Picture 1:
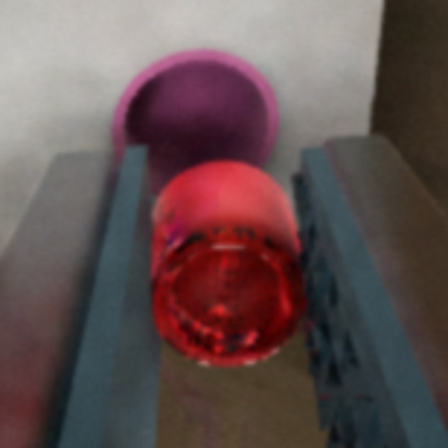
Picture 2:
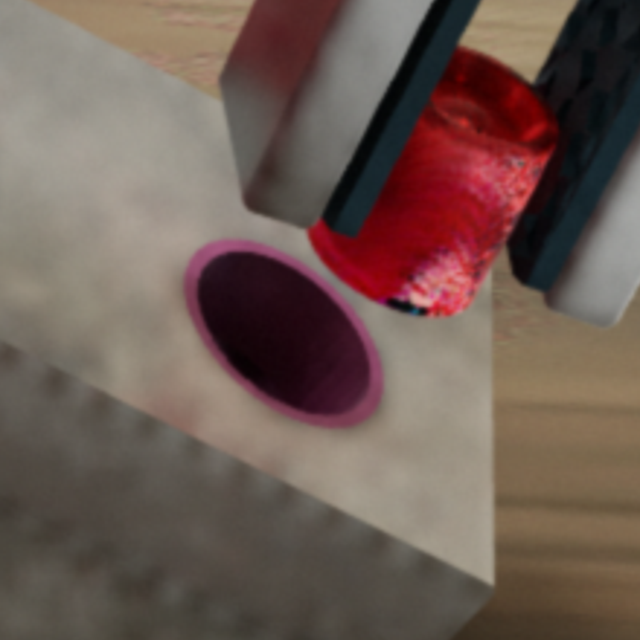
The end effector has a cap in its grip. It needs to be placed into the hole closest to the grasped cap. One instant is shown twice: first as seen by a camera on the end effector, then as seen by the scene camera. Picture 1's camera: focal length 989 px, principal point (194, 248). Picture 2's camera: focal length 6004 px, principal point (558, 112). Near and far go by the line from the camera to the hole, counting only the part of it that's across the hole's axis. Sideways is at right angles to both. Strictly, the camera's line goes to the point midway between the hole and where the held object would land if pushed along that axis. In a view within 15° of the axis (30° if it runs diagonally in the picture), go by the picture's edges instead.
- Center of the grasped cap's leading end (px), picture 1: (222, 226)
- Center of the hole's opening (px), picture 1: (196, 129)
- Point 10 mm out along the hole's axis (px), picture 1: (212, 172)
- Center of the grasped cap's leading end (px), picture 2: (388, 258)
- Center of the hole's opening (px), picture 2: (284, 332)
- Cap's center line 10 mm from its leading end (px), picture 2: (444, 158)
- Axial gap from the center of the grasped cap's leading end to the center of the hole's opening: 14.0 mm
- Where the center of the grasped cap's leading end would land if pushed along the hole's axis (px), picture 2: (286, 369)
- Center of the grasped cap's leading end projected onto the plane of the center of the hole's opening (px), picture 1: (199, 161)
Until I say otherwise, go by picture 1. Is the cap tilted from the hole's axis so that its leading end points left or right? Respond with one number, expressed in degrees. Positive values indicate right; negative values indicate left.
+6
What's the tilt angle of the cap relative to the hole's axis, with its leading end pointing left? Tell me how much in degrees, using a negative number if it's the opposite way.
-6
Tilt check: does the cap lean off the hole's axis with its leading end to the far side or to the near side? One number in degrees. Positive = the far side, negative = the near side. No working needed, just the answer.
+10
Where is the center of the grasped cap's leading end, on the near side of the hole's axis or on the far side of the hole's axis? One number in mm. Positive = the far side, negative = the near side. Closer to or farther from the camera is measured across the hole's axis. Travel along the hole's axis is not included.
+4.0
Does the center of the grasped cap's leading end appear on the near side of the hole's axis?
No
